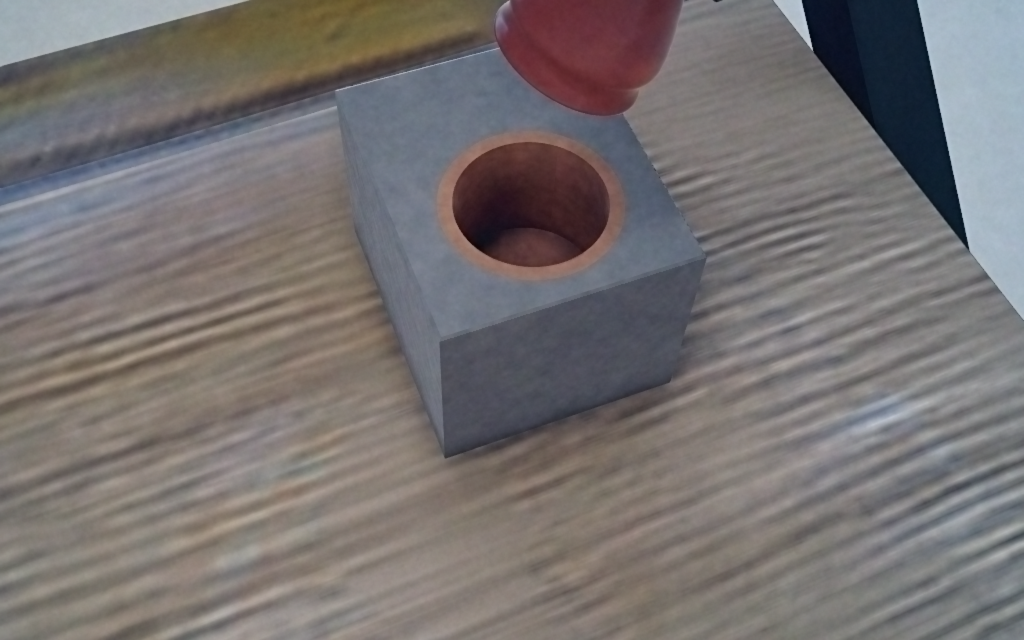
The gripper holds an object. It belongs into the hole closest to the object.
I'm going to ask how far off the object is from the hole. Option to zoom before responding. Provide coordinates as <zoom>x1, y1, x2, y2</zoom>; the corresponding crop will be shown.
<zoom>240, 0, 740, 500</zoom>
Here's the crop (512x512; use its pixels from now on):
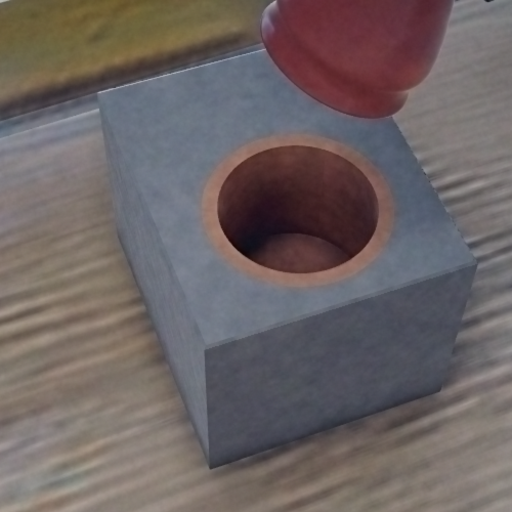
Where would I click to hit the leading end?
(332, 61)
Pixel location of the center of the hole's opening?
(298, 207)
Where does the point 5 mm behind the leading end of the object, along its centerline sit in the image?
(349, 36)
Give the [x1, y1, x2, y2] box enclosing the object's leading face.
[257, 3, 404, 122]
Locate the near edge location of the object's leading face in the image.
(334, 115)
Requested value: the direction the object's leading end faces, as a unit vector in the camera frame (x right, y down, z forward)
[-0.45, 0.58, 0.68]
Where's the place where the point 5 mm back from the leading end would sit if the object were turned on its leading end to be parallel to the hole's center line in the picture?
(334, 36)
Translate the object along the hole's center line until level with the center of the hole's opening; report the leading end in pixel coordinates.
(318, 211)
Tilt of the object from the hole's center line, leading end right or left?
left
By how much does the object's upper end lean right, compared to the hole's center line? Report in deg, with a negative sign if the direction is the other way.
24.3
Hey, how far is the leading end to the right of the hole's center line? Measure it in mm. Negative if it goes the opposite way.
3.6
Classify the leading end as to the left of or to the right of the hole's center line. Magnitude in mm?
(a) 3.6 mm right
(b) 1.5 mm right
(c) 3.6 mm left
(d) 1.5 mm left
a
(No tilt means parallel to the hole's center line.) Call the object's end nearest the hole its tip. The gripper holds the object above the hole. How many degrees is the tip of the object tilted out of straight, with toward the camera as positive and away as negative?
+10.4°
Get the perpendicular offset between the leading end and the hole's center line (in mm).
3.7
